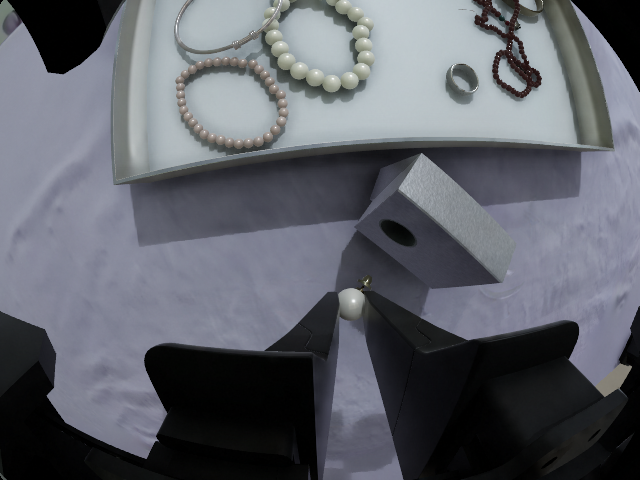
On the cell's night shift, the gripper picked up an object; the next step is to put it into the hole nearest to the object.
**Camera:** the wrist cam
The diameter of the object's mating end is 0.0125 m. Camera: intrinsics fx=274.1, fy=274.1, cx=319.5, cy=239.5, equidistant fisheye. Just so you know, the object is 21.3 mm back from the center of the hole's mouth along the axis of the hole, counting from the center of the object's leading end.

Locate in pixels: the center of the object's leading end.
(370, 276)

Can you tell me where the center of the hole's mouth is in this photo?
(397, 233)

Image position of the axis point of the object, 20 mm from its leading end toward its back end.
(342, 317)

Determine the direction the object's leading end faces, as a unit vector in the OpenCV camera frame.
[0.58, -0.77, 0.26]

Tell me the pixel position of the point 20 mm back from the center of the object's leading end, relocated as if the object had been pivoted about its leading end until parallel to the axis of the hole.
(342, 317)

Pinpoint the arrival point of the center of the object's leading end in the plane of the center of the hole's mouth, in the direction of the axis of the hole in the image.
(396, 235)

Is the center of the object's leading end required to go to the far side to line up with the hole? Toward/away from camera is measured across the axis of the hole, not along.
No

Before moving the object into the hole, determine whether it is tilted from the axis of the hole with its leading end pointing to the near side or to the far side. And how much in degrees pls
Far side, 0.2 degrees

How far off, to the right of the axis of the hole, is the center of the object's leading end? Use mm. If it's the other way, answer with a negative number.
0.0

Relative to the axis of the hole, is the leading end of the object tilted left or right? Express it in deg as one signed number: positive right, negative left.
0.0
